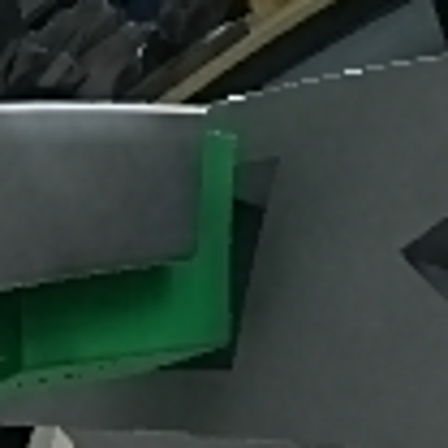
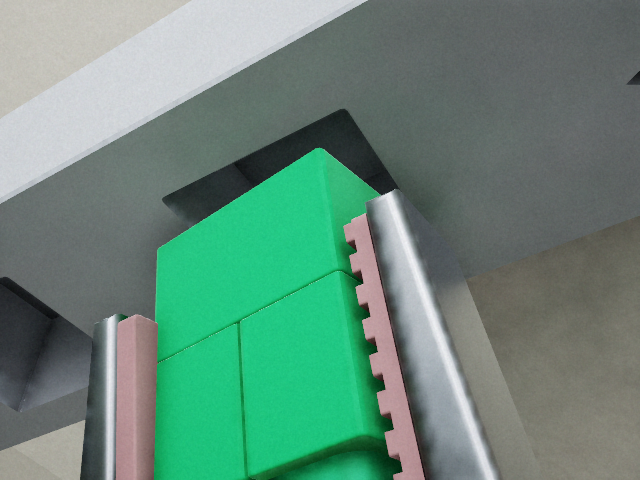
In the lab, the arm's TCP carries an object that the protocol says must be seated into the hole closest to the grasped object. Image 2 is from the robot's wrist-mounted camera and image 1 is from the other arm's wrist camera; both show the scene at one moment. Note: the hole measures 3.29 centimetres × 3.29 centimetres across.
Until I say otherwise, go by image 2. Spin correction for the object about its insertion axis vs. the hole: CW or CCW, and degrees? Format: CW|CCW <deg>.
CW 8.3

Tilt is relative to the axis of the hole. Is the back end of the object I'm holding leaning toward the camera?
No.

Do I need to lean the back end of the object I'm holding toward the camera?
Yes.

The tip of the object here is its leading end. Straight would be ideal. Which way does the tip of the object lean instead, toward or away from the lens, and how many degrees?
Toward the lens, 9.4°

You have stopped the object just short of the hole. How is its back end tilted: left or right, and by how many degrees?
Right, 6.2°
